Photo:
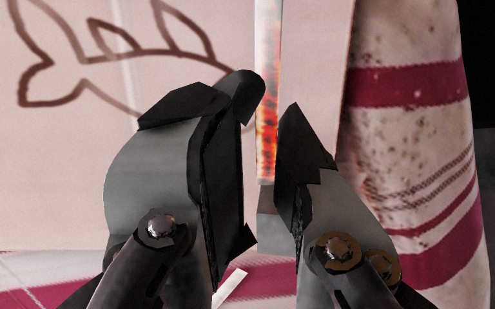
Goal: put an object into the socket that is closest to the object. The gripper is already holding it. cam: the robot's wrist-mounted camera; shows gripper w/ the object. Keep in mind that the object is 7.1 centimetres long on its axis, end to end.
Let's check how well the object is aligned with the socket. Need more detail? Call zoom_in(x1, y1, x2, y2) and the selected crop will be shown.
zoom_in(190, 110, 320, 240)
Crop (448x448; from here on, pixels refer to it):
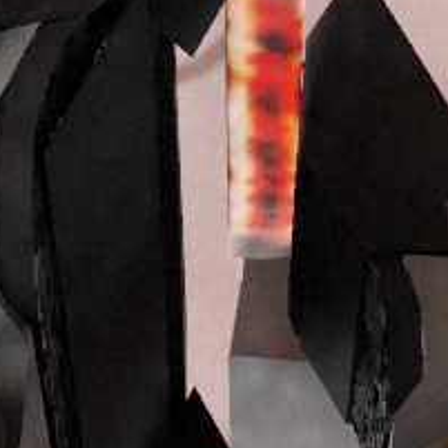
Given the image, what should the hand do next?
Shift the object 7.1 mm right and 1.7 mm away from the camera. Then slide it straight in.
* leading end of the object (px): [261, 255]
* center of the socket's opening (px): [333, 292]
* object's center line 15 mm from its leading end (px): [263, 146]
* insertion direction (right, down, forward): [0.03, 0.69, 0.72]
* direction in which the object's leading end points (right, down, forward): [0.02, 0.70, 0.71]
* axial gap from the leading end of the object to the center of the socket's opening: 7.6 mm
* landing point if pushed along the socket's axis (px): [261, 303]
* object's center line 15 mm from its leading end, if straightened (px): [261, 148]
